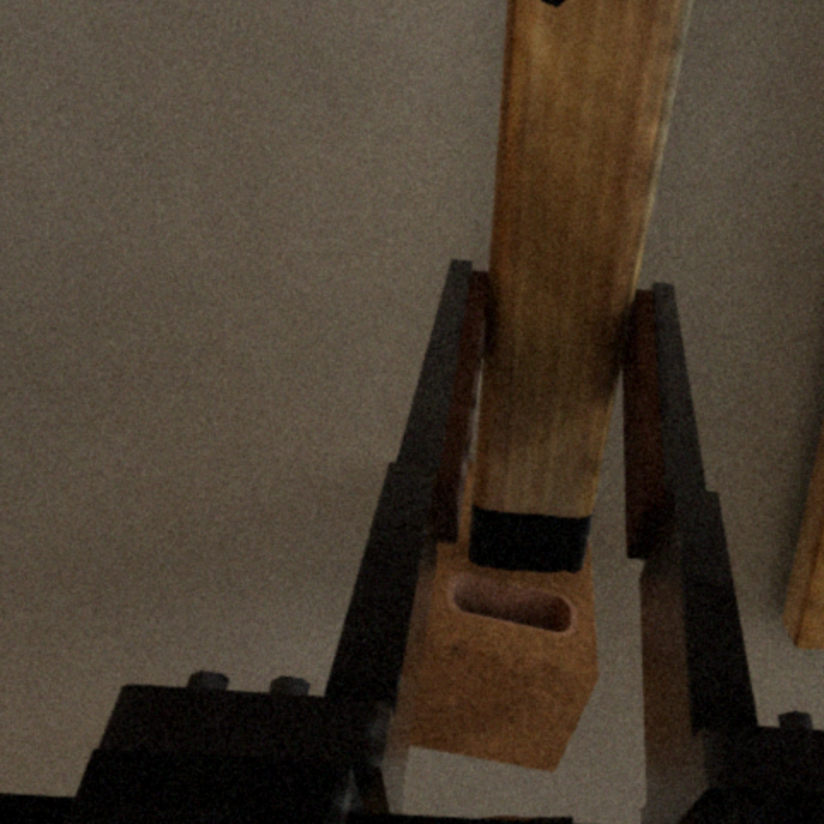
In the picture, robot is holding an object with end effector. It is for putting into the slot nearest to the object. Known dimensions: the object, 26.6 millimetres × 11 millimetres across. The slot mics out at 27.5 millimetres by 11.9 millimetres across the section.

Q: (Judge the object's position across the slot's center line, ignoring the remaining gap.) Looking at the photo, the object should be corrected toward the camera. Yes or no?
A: Yes

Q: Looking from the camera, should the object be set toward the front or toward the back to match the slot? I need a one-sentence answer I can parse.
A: It should be set toward the front.

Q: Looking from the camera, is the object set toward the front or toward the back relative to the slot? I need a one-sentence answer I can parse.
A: It is set toward the back.

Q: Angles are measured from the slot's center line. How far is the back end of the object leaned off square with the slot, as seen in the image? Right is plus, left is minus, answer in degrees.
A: -9°

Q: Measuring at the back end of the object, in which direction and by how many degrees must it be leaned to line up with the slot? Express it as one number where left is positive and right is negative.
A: -9°

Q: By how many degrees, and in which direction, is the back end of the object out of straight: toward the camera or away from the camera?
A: 10°, toward the camera
